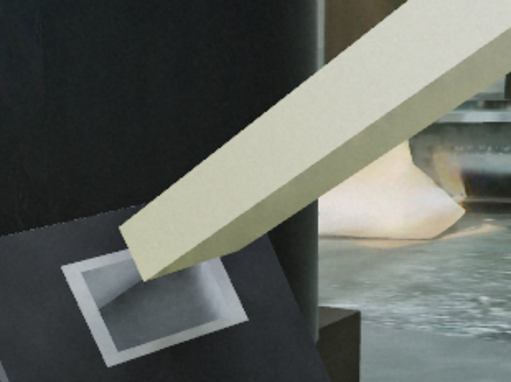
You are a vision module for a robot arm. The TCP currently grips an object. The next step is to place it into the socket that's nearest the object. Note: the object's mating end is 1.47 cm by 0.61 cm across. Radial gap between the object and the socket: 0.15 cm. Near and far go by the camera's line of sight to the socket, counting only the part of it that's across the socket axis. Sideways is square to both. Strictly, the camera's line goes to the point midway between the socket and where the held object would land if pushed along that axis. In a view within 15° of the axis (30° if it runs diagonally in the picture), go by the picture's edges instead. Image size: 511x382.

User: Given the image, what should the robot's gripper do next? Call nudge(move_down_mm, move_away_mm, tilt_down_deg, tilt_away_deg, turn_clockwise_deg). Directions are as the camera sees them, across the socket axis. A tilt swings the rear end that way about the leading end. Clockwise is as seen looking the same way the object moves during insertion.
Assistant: nudge(3.5, -3.0, 0, 0, 1)
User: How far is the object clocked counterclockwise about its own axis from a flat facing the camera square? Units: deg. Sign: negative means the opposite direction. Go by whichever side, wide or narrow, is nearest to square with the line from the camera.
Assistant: -13.3
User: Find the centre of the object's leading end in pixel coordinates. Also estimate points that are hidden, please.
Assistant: (179, 240)
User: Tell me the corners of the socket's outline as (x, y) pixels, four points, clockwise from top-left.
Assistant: (80, 272), (199, 240), (231, 315), (115, 353)
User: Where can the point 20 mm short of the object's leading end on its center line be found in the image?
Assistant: (308, 148)
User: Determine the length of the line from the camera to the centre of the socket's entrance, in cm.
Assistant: 12.9 cm
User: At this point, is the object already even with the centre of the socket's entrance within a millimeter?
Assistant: no
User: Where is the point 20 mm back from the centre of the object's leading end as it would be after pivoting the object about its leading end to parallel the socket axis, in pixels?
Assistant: (307, 149)
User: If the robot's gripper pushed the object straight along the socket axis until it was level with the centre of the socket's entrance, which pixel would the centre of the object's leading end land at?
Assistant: (158, 255)
